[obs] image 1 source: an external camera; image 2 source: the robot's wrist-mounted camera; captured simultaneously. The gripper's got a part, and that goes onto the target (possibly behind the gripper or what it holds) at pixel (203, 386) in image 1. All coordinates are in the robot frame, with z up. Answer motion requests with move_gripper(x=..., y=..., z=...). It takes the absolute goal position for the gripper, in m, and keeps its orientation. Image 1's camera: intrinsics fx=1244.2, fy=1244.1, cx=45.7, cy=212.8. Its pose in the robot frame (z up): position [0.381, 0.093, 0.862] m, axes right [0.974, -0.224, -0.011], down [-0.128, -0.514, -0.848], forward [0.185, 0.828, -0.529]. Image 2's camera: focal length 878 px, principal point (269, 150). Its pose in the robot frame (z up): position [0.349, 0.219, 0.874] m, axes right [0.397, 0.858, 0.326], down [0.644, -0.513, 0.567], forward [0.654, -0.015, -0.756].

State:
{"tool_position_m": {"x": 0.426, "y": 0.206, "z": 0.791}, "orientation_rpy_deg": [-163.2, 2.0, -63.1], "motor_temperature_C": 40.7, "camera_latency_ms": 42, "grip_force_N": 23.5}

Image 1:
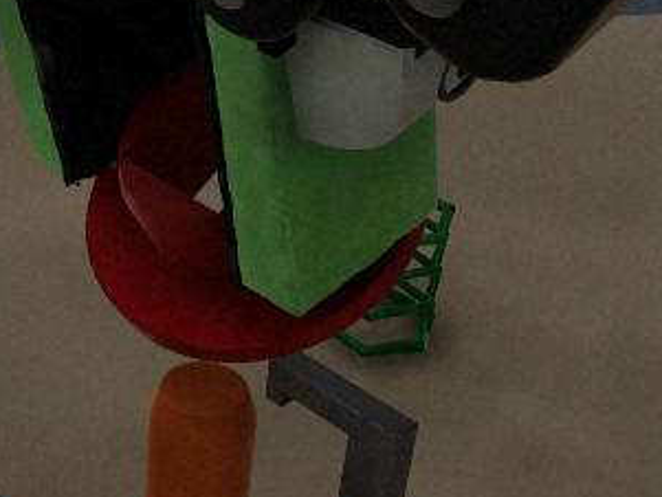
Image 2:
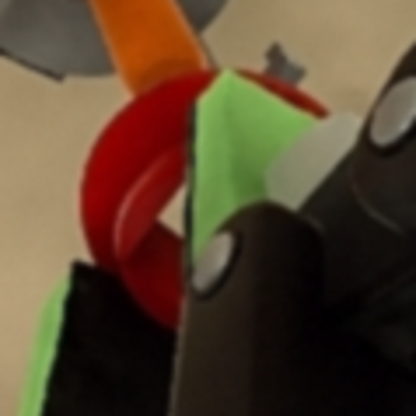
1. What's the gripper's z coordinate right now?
0.791
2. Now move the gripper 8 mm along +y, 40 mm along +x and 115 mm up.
move_gripper(x=0.466, y=0.214, z=0.906)
